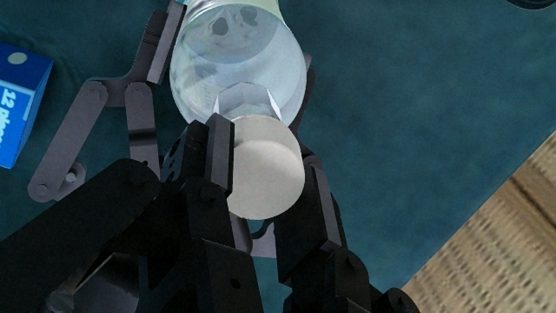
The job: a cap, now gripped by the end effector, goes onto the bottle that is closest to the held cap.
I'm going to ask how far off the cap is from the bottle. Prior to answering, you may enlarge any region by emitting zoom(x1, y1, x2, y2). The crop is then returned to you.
zoom(190, 80, 320, 210)
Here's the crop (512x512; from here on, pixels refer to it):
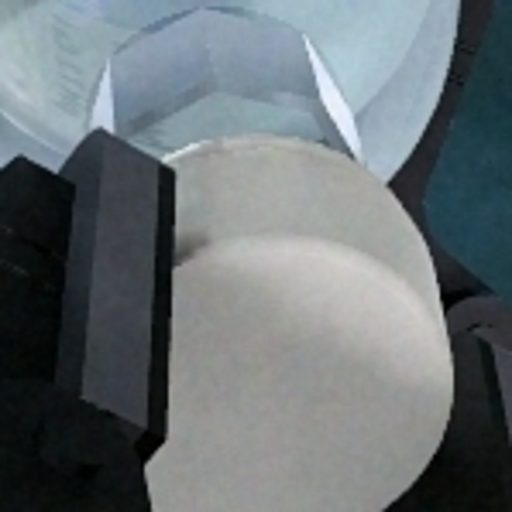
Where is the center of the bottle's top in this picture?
(230, 205)
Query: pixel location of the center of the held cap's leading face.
(251, 286)
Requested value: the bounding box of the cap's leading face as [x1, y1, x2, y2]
[78, 133, 422, 429]
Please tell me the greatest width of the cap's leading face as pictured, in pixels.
346
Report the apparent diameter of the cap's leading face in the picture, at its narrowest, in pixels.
295
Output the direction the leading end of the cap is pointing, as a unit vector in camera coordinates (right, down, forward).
[-0.11, -0.50, 0.86]
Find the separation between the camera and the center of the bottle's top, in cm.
19.8 cm
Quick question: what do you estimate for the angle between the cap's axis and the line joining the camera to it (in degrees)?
30
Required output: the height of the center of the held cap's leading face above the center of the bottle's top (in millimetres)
9.3
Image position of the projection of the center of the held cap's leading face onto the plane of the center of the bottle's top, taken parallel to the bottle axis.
(241, 235)
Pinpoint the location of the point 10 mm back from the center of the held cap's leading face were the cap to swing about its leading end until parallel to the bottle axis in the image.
(263, 347)
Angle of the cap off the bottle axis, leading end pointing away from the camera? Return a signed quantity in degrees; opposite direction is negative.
+1
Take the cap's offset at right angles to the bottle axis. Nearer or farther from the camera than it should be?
farther
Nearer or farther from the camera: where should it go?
nearer
